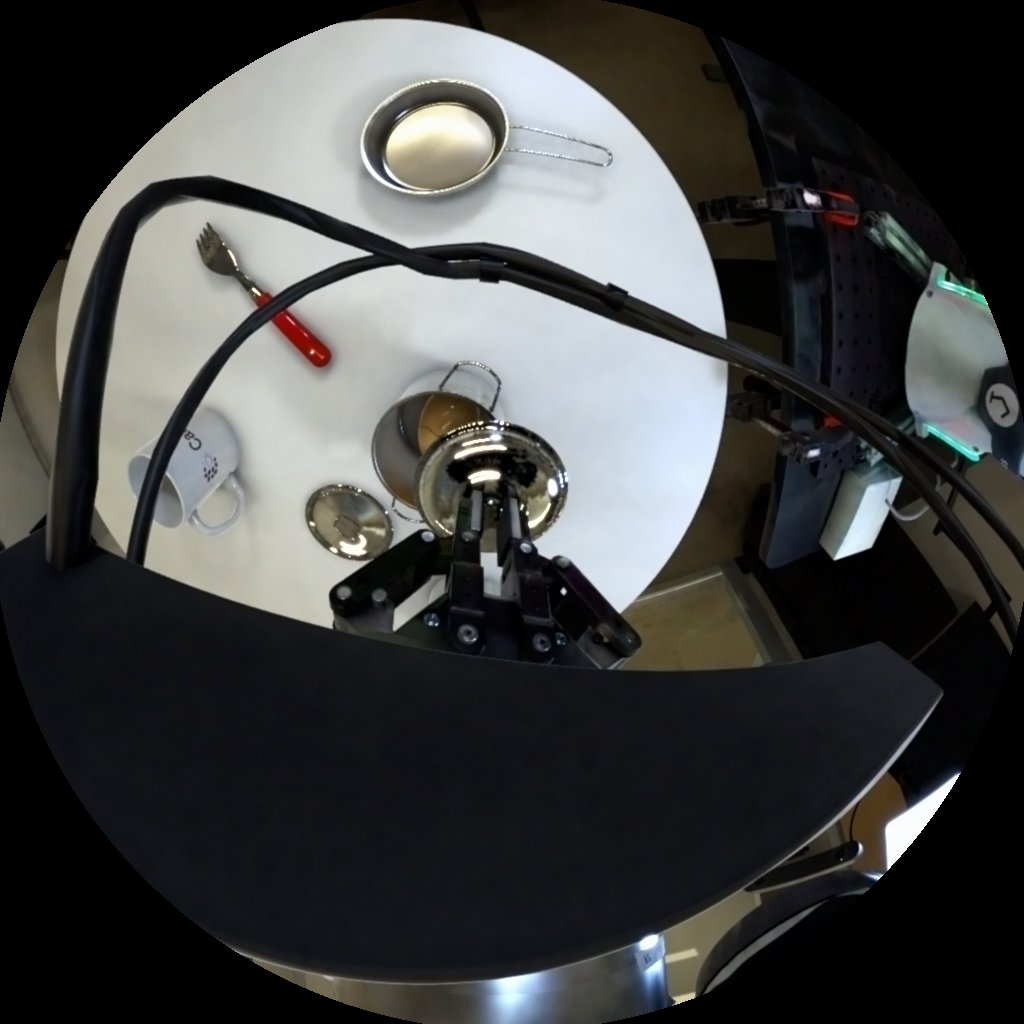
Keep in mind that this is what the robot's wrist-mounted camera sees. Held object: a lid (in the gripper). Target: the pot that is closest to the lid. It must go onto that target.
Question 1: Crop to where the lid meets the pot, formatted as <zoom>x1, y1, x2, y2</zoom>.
<zoom>310, 310, 700, 700</zoom>
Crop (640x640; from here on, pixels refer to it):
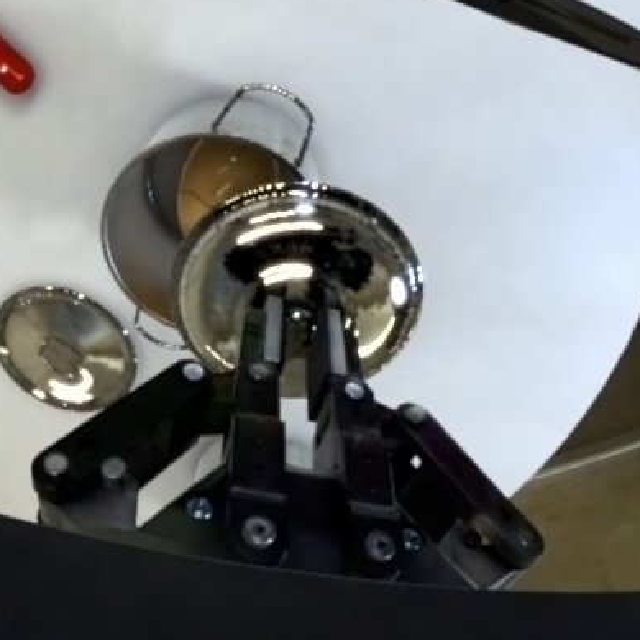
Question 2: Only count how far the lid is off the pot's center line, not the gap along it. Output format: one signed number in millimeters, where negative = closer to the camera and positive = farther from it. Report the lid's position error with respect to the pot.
3.7
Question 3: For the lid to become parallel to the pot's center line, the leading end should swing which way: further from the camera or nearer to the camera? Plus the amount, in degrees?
1 degree nearer
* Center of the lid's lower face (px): [295, 302]
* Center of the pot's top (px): [211, 244]
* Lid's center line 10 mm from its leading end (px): [295, 317]
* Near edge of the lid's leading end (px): [319, 183]
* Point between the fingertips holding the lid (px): [295, 323]
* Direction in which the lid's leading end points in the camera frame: [-0.05, -0.58, 0.81]
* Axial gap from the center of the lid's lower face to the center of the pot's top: 28.7 mm
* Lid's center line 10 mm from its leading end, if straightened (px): [295, 317]
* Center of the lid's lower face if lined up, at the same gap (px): [201, 280]
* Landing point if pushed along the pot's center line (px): [296, 263]
